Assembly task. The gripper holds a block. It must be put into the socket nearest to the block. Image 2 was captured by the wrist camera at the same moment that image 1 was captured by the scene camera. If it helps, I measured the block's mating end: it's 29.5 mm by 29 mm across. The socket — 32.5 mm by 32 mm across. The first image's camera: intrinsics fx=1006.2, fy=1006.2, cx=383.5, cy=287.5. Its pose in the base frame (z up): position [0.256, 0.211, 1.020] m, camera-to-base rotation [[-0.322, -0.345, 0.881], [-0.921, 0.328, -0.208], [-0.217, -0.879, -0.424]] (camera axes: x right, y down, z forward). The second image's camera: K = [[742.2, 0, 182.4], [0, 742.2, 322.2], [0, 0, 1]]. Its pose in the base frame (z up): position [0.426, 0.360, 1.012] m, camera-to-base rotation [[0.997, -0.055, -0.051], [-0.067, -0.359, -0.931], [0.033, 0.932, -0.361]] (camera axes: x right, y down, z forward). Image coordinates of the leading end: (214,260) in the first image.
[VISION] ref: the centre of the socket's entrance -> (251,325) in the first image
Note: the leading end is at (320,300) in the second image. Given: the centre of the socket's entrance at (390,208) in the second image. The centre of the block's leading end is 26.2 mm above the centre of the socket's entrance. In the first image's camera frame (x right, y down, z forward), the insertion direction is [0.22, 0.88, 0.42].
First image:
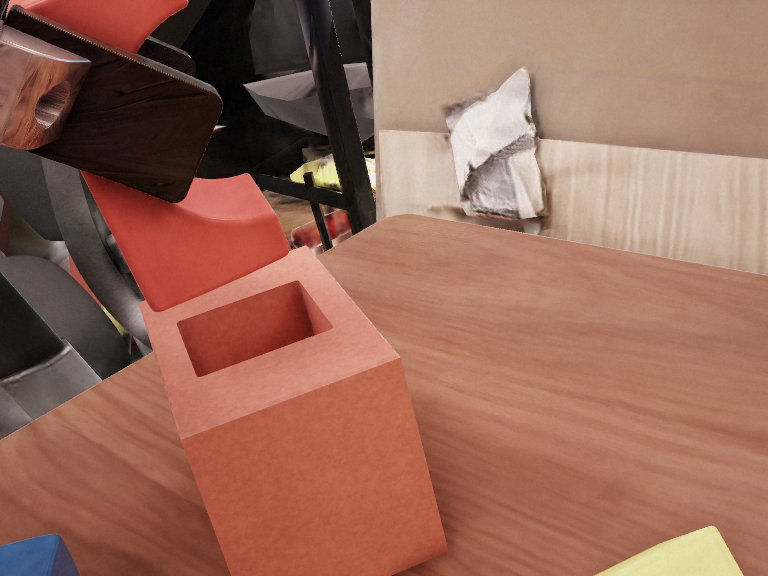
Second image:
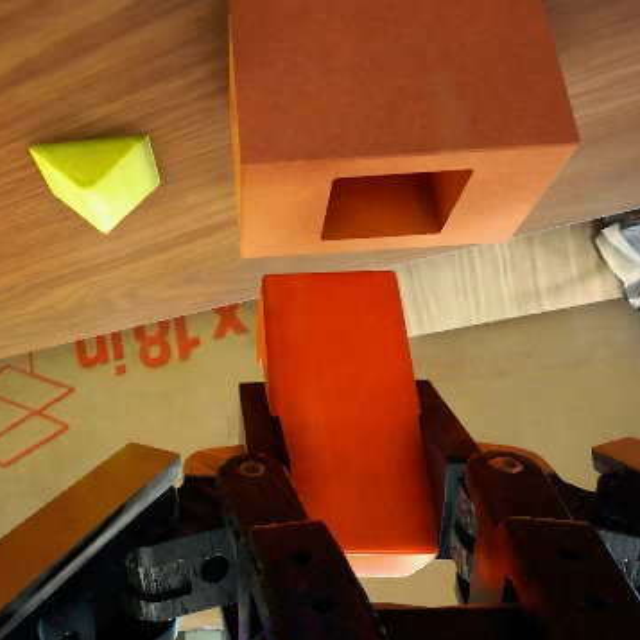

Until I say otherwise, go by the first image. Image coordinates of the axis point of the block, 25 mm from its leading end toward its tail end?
(163,150)
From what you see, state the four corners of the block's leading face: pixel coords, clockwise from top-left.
(141,264), (265,210), (294,256), (154,318)
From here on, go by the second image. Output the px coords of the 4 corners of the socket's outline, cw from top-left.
(333,178), (475,168), (440,233), (319,241)
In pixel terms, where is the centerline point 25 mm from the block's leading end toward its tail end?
(331,400)
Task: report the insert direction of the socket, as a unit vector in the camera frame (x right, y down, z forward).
[-0.03, -0.93, 0.36]
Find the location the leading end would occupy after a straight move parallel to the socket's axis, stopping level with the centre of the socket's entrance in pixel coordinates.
(309,203)
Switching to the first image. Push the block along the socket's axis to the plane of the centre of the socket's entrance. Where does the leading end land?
(249,369)
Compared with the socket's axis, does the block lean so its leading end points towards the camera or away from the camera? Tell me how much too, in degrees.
1° away
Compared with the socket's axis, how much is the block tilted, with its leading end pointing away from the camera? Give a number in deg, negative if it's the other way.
1
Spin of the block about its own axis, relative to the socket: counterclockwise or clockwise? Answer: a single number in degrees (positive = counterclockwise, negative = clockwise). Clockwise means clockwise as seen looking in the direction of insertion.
-2
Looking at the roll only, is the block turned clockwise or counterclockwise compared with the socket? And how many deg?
2° clockwise
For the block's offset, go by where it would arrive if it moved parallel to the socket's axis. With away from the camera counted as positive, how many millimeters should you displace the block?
21.0 mm
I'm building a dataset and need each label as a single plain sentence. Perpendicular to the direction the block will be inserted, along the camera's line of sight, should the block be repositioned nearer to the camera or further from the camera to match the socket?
It should be repositioned further from the camera.
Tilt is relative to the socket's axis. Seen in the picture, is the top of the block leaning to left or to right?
left
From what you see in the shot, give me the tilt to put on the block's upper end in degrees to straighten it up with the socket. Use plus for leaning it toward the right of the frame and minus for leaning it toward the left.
6°
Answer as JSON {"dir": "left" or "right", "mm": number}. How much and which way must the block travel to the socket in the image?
{"dir": "right", "mm": 3.5}
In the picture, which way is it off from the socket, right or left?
left
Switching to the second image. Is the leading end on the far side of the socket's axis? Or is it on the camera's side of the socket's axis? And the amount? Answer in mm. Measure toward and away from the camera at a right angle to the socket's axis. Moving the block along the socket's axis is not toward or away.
9.1 mm to the camera's side
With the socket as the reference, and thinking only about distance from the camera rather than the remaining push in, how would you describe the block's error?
Closer to the camera than the target
